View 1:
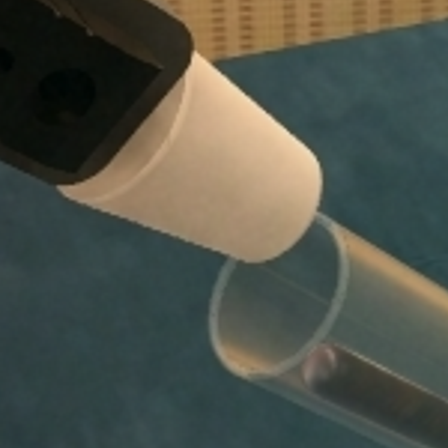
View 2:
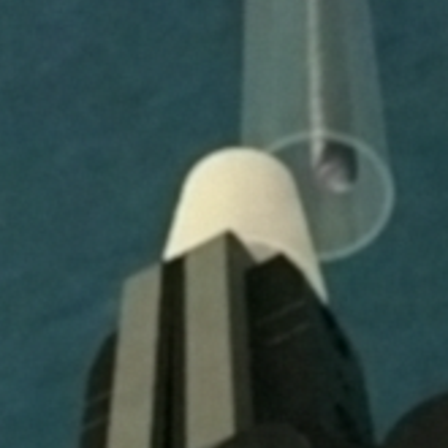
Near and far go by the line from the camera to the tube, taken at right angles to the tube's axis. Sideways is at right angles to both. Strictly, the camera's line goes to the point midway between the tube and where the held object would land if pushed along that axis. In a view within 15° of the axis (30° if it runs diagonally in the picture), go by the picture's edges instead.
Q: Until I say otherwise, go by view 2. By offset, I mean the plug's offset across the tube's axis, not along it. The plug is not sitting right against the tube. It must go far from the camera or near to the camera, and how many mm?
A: Far from the camera, by 2.1 mm.

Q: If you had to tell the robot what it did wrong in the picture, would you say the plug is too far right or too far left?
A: I'd say it's too far left.

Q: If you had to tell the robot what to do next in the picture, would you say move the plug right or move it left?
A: I'd say move it right.
